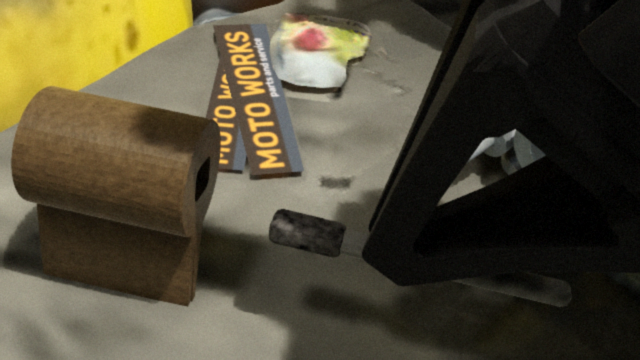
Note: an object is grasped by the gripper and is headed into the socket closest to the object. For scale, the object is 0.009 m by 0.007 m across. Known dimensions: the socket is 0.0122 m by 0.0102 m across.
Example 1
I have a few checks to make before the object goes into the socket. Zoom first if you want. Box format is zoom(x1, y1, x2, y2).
zoom(130, 50, 440, 360)
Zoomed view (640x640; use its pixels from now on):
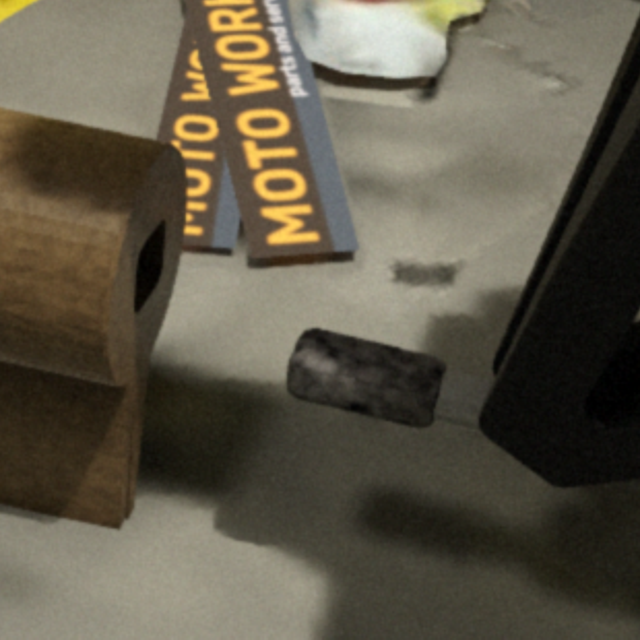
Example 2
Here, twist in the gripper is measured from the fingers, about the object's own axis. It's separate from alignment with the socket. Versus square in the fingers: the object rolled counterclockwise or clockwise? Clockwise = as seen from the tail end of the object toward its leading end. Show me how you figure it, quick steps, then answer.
Across its leading end, its midline runs from (289, 380) to (295, 339)
Square in the fingers, that would run from (290, 378) to (294, 340)
So it's rolled about 6° clockwise
Answer: clockwise
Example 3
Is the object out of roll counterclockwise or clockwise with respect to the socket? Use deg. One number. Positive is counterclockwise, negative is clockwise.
4
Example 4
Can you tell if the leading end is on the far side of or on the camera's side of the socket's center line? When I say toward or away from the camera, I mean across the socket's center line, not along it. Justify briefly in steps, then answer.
Leading end at (292, 359), socket at (150, 265)
Gap along the axis ≈ 21.8 mm
Pushed straight in, it lands at (131, 324)
Its miss has a component of 4.8 px towards the camera
Scale that way ≈ 1.88 px/mm
Offset = 4.8 / 1.88 = 2.6 mm
Answer: camera's side
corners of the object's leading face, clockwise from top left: (303, 321), (297, 361), (281, 399), (286, 358)
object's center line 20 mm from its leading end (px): (442, 395)
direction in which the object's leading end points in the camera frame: [-0.97, -0.22, 0.09]
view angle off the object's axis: 82°
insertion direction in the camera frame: [-0.97, -0.21, 0.09]
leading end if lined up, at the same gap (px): (308, 300)
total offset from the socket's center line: 8.4 mm
